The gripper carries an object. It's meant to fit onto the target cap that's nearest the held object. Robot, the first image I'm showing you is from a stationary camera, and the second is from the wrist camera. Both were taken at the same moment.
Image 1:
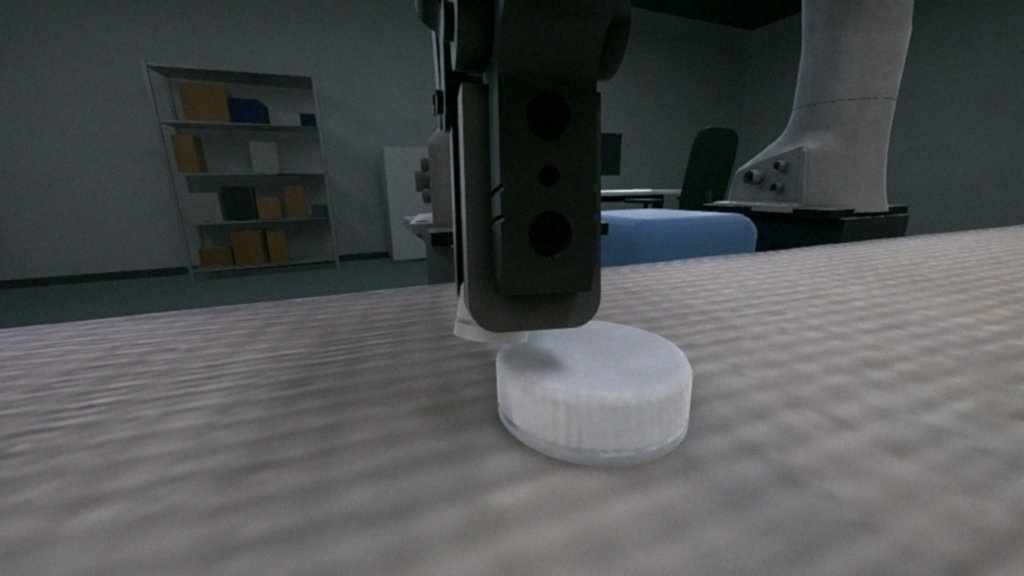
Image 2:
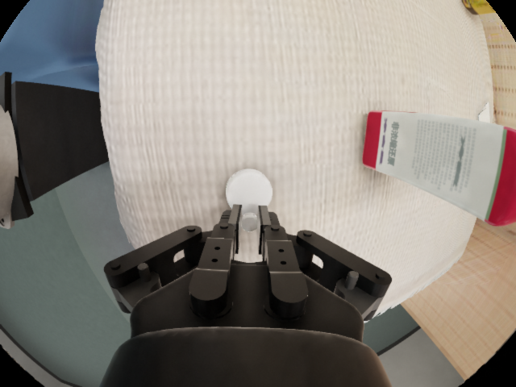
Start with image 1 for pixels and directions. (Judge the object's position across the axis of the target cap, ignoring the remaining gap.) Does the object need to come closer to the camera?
No.

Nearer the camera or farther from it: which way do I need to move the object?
Farther from it.

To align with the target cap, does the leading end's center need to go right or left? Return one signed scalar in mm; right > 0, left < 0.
+20

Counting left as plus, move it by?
-20 mm

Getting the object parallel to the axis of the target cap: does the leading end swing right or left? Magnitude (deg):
6.1 degrees right

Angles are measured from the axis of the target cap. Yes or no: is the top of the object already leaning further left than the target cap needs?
no

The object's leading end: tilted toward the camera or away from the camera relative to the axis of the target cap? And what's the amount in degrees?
12.9 degrees toward

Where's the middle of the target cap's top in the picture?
(590, 348)

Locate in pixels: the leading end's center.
(490, 336)

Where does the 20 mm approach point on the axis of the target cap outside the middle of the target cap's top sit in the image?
(594, 250)

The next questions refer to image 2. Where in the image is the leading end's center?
(249, 220)

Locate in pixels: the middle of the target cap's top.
(250, 195)

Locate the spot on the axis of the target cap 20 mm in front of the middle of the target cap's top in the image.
(254, 205)

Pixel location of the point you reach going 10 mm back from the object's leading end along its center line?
(249, 224)

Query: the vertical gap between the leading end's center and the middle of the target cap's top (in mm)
5

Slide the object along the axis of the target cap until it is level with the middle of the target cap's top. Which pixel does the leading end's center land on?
(248, 218)

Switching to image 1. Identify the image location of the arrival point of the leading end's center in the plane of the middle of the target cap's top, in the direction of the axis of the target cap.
(491, 359)

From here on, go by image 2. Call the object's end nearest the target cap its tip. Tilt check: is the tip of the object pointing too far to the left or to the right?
right

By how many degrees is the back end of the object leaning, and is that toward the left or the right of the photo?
6.0°, toward the left.
